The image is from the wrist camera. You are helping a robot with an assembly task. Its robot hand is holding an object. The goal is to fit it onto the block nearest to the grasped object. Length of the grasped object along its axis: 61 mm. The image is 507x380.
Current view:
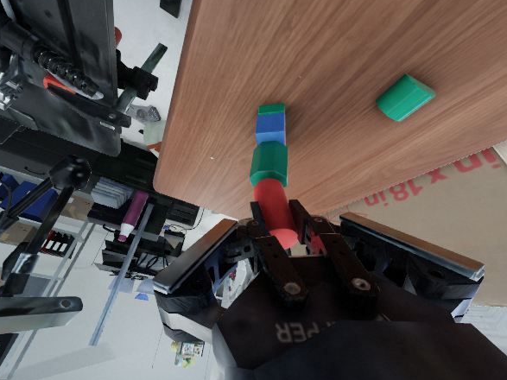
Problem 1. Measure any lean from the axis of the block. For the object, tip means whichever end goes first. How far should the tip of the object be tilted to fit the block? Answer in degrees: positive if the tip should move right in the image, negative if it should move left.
+11°
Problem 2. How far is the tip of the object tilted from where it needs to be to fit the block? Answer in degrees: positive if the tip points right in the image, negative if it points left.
-11°
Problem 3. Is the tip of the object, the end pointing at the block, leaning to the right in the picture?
No
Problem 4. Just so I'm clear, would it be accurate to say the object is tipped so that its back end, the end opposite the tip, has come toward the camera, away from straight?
Yes
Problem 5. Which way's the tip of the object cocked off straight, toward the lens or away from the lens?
Away
